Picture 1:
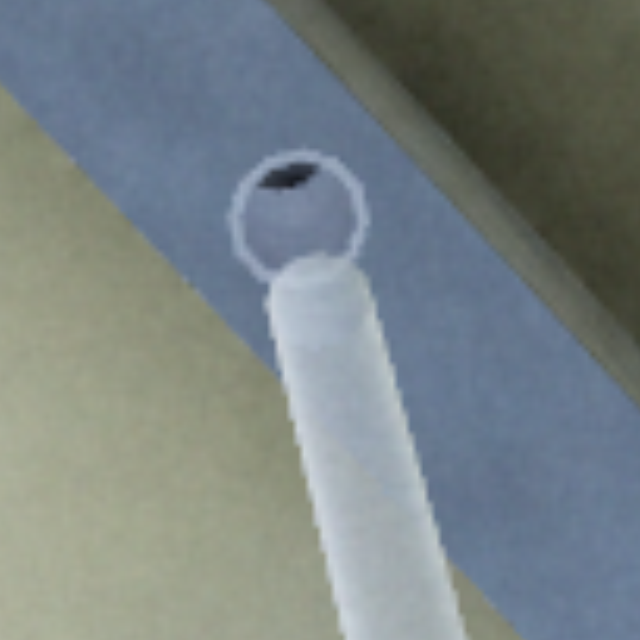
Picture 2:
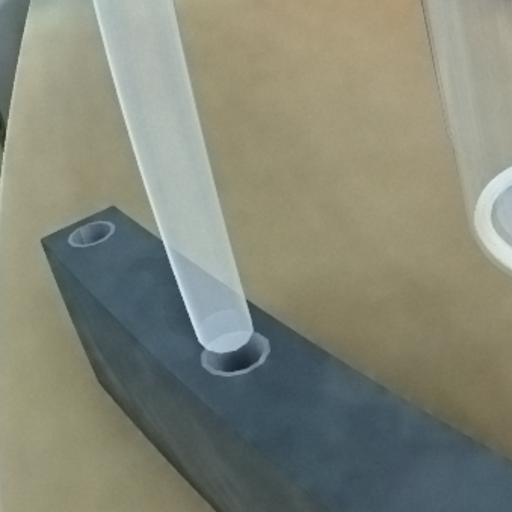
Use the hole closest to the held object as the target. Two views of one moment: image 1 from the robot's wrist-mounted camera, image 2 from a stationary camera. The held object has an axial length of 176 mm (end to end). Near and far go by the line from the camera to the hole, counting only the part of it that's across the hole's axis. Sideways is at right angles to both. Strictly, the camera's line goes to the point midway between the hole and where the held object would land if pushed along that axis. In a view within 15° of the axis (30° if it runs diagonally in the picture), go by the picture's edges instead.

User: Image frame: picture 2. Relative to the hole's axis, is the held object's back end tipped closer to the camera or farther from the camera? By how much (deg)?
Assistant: Closer, 13 degrees

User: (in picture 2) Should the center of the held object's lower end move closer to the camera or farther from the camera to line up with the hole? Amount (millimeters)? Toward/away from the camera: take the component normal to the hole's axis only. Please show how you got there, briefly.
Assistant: Picture 2: leading end at (225, 330), hole at (235, 352)
Picture 1: leading end at (318, 301), hole at (298, 219)
Let g be the gap along the axis, d the offset away from picture 2's camera, and s the offset to the right in picture 2
s ≈ -0.3 mm
In picture 2 it looks 2.5 mm out along the axis: 0.8 g + 0.6 d = 2.5
In picture 1 it looks 4.7 mm out along the axis: 0.22 g - 0.97 d - 0.11 s = 4.7
Solving: g = 5.8 mm, d = -3.5 mm
So: Farther, 3.5 mm
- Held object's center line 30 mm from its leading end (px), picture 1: (383, 553)
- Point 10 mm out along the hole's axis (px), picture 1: (307, 258)
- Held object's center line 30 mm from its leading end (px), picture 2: (152, 78)
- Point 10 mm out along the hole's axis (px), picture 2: (212, 279)
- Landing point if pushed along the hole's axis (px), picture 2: (238, 372)
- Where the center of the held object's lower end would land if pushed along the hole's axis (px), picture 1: (313, 278)

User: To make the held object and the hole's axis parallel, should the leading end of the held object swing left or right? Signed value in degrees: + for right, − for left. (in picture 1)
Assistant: 4

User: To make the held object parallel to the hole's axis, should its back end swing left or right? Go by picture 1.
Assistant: Left
